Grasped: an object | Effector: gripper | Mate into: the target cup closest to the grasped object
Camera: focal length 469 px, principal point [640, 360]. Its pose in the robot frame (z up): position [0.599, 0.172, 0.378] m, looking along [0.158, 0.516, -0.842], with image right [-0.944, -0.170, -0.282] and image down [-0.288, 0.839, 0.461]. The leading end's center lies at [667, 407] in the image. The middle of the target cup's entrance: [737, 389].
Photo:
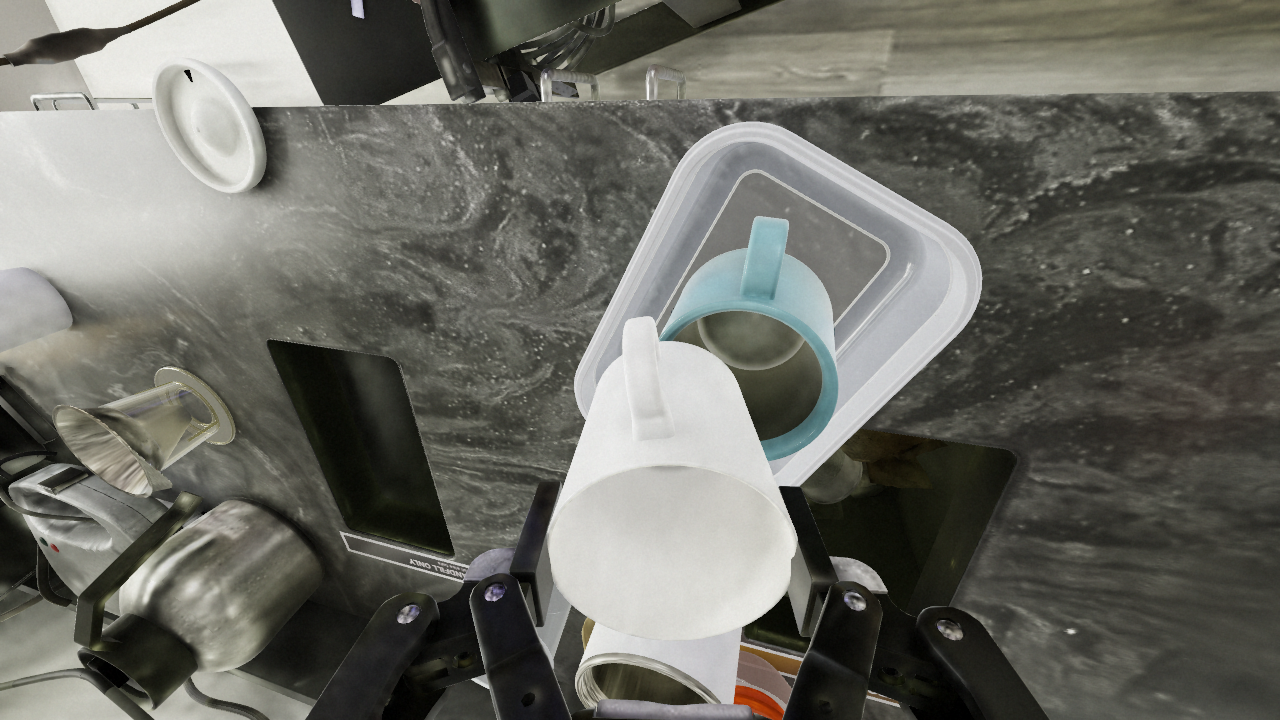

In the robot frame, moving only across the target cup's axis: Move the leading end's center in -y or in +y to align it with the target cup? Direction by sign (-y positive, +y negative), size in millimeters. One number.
14.0
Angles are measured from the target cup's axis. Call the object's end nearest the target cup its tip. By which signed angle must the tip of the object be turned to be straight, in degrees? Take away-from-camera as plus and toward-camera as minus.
-5°
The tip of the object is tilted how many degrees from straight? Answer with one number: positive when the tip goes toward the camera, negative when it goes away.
-5°
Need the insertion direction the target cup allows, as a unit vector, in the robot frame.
[0.00, 0.00, -1.00]
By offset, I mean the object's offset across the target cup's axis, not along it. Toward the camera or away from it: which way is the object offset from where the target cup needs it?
Away
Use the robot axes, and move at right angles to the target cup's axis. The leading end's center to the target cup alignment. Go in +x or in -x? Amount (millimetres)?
26.8 mm -x
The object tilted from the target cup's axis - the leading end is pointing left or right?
Left
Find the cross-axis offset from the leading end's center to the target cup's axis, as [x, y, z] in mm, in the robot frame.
[-26.8, -14.0, 0.0]
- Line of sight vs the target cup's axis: 32°
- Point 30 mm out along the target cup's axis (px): [728, 430]
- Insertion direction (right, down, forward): [0.28, -0.46, 0.84]
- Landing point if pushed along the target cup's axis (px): [671, 397]
